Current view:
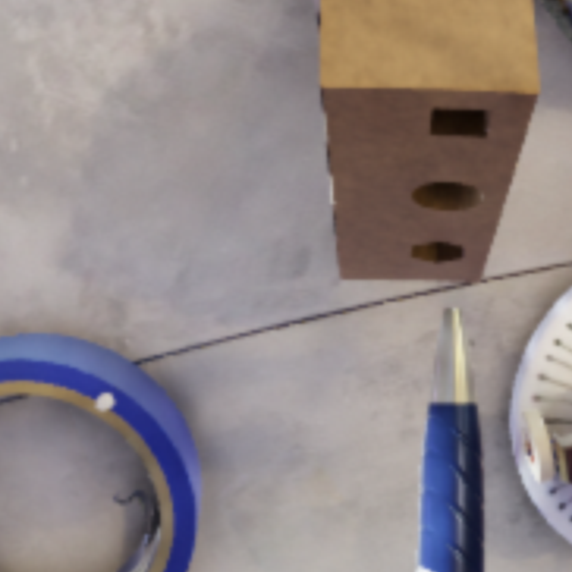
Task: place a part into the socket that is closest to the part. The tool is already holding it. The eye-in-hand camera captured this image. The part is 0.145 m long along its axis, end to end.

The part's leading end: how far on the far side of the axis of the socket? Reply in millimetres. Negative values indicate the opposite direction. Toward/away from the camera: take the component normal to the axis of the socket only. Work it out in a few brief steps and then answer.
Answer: Leading end at [452, 308], socket at [447, 196]
Gap along the axis ≈ 22.6 mm
Pushed straight in, it lands at [450, 184]
Its miss has a component of 12.6 px closer to the camera
Scale that way ≈ 2.38 px/mm
Offset = 12.6 / 2.38 = 5.3 mm
=> -5.3
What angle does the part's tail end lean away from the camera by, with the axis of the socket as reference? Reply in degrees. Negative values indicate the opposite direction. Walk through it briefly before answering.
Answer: If it were straight, the part would be seen about 72° from end-on
It's seen about 84° from end-on
Its tail end leans 84 - 72 = 12° farther from the camera, so its leading end points closer to the camera
=> +12
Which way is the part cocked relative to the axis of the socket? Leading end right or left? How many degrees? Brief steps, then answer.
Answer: Leading end at [452, 308]
30 mm back along its center line: [452, 491]
If it were straight, that would be at [452, 490]
The difference has a component of 0.1 px right
At about 6.18 px/mm, that's 0.1 / 6.18 = 0.0 mm
Its tail end leans asin(0.0 / 30) = 0° that way
=> 0°
